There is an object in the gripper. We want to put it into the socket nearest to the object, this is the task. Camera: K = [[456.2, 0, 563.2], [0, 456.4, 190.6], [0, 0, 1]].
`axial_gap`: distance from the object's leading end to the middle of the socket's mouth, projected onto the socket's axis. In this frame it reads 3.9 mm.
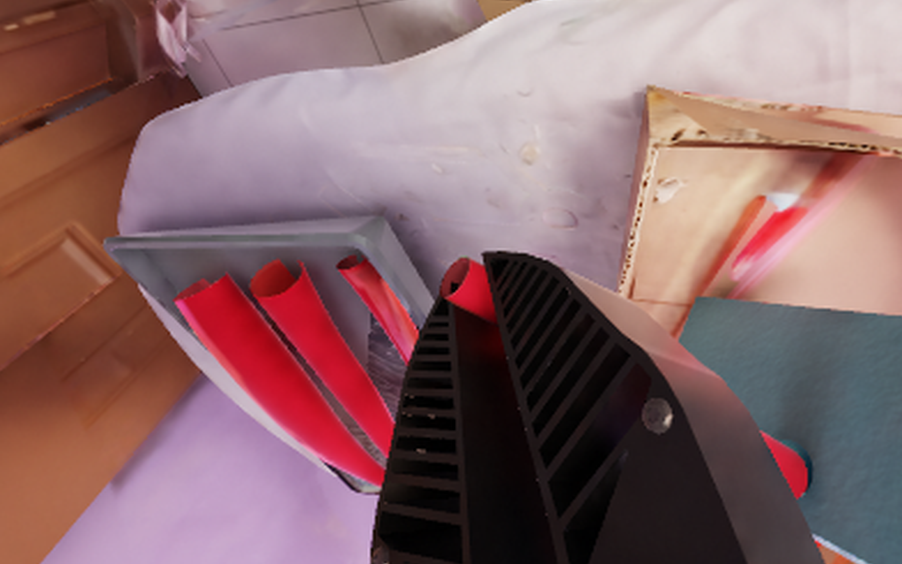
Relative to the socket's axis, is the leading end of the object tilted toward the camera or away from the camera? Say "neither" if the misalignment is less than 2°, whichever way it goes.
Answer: away
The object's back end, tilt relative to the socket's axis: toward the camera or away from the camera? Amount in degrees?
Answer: toward, 8°
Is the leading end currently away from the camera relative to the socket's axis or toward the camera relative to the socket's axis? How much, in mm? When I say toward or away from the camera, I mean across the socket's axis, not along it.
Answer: toward, 2 mm
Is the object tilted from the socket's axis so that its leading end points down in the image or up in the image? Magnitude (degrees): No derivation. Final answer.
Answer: up, 2°
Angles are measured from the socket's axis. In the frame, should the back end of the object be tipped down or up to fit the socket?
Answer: up
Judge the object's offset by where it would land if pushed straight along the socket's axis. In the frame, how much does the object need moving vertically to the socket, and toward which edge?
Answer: 2 mm, toward the top edge
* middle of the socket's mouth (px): (786, 468)
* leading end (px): (782, 473)
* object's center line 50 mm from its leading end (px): (698, 421)
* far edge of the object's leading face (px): (760, 458)
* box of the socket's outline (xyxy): [761, 440, 812, 499]
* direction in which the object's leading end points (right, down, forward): [0.69, 0.57, 0.45]
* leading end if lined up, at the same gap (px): (779, 464)
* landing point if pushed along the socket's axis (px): (789, 478)
